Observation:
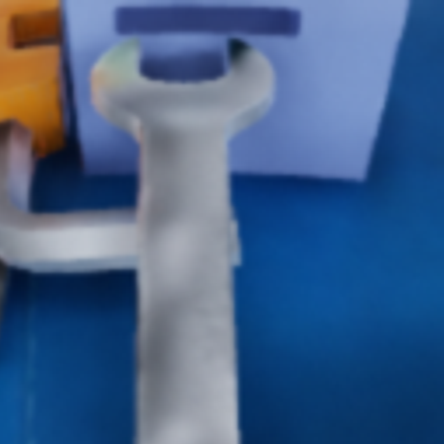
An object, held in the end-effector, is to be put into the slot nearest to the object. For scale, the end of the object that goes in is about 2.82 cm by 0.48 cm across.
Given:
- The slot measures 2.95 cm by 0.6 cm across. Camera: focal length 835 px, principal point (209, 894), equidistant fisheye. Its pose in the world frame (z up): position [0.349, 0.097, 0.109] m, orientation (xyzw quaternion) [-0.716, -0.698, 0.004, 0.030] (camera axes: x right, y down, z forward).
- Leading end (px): (183, 44)
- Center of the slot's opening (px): (207, 19)
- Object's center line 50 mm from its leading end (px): (184, 238)
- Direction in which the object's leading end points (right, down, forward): [-0.02, -1.00, -0.05]
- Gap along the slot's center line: 0.3 mm
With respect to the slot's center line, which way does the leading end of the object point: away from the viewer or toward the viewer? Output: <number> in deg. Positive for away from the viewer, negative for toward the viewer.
-5
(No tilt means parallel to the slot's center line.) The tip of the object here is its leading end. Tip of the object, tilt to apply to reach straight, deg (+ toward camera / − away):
-5°
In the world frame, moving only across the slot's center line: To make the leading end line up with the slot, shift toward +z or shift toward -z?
+z
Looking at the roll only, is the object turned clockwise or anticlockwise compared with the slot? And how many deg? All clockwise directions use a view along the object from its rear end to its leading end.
0°
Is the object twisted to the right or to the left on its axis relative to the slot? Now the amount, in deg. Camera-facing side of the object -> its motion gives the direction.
0°
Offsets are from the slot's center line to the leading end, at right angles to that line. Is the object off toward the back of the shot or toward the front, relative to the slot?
Toward the back
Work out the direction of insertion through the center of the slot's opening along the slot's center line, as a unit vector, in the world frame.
[-1.00, 0.00, 0.00]
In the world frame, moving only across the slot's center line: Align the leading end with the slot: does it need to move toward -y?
No
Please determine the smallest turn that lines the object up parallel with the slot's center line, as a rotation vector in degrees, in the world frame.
[0, -5, 0]
